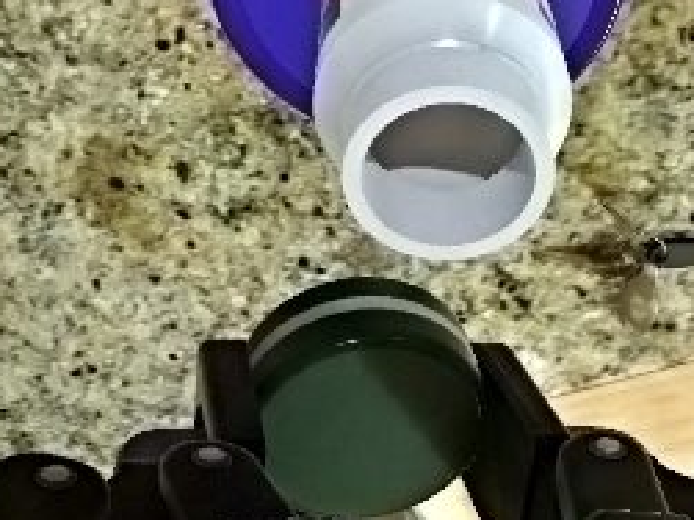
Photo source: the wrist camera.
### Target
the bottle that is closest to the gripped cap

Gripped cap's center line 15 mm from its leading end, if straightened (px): [351, 446]

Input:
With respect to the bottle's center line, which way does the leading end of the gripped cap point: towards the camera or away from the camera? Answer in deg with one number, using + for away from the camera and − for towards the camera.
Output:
+7.2

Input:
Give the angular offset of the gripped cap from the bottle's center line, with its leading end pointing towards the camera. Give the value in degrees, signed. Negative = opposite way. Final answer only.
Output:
-7.2

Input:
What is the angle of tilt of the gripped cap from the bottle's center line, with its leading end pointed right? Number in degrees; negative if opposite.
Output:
-9.6
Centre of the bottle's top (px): [448, 178]
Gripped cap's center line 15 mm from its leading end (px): [367, 437]

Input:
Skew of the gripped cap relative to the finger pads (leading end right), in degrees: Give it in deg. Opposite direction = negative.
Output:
+0.5
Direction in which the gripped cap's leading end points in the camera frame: [0.00, -0.53, 0.85]
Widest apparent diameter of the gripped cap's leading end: 236 px
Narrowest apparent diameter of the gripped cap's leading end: 181 px

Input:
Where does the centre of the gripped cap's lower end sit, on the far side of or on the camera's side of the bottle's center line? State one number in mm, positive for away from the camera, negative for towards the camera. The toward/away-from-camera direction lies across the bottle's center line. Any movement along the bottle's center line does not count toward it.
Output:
+15.1

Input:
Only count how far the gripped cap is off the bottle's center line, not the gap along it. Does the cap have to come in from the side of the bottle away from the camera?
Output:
Yes
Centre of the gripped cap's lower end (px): [355, 375]
